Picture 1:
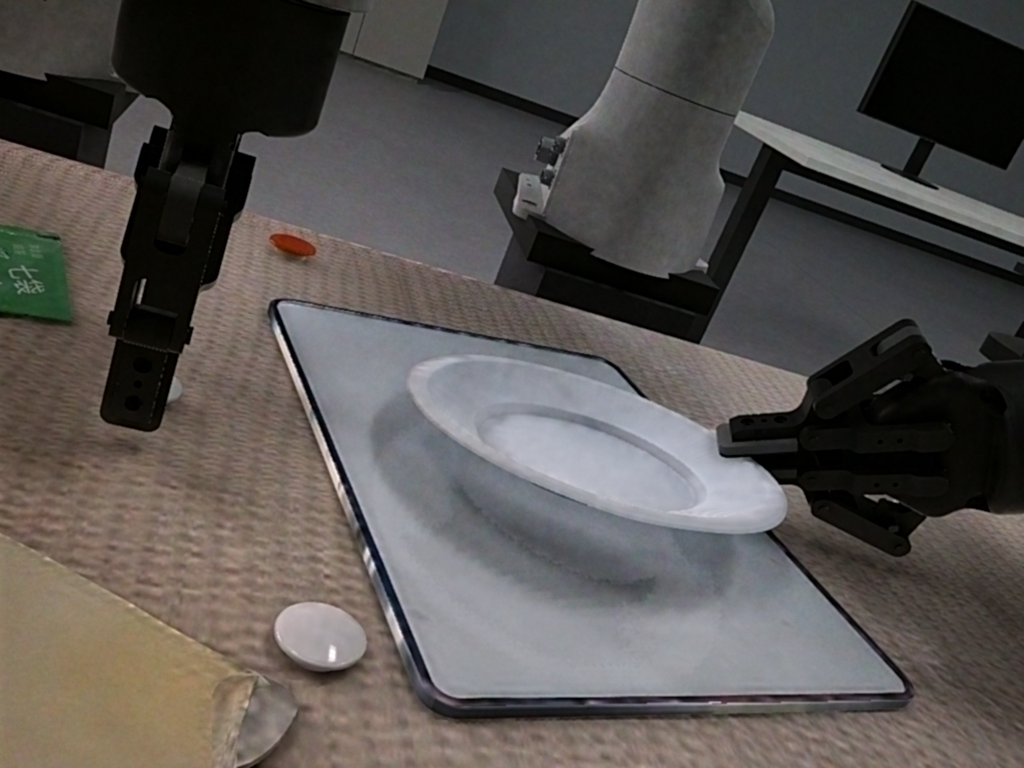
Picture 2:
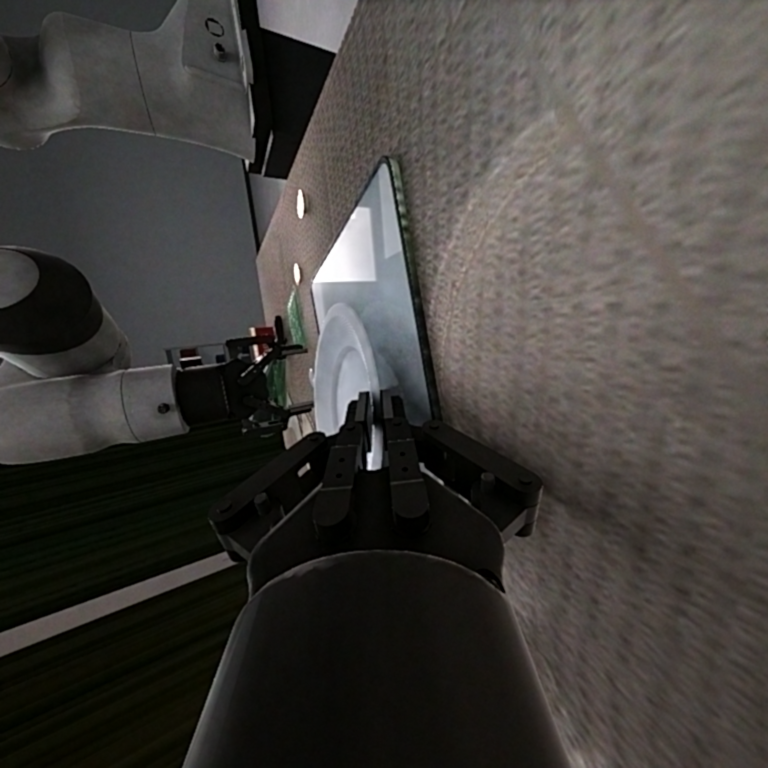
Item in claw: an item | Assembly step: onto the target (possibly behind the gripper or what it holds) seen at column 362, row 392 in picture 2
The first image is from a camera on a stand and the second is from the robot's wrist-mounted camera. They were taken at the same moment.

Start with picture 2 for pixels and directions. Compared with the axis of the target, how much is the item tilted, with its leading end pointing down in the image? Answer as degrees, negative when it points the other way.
+7.1

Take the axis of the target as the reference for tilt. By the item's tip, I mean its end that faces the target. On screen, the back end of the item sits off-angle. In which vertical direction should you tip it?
Down

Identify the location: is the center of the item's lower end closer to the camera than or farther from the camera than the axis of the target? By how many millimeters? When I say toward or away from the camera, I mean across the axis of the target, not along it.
5.9 mm closer

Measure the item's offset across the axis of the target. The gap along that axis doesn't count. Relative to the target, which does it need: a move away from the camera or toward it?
away

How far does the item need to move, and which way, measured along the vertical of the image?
13.0 mm toward the top

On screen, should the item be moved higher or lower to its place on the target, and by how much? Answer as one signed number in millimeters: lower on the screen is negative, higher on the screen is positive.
+13.0 mm

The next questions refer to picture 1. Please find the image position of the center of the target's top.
(552, 472)

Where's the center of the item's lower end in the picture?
(586, 463)

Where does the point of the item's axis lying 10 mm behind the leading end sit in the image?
(593, 444)

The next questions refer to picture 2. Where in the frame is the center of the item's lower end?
(353, 408)

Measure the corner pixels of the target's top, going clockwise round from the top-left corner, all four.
(387, 153), (468, 613), (351, 505), (311, 284)

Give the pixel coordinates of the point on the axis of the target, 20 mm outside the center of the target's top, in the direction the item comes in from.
(343, 396)

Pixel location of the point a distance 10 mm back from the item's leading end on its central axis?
(343, 409)

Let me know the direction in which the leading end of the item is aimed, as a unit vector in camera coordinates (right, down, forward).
[0.90, -0.04, 0.44]

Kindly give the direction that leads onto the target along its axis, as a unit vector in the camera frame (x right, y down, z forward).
[0.88, -0.16, 0.44]

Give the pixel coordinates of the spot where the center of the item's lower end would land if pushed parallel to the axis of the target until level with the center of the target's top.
(367, 405)

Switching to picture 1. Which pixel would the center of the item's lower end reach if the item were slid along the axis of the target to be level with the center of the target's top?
(575, 488)

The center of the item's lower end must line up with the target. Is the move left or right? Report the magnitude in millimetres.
12.9 mm left

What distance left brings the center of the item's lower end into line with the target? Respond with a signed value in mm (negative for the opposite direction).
+12.9
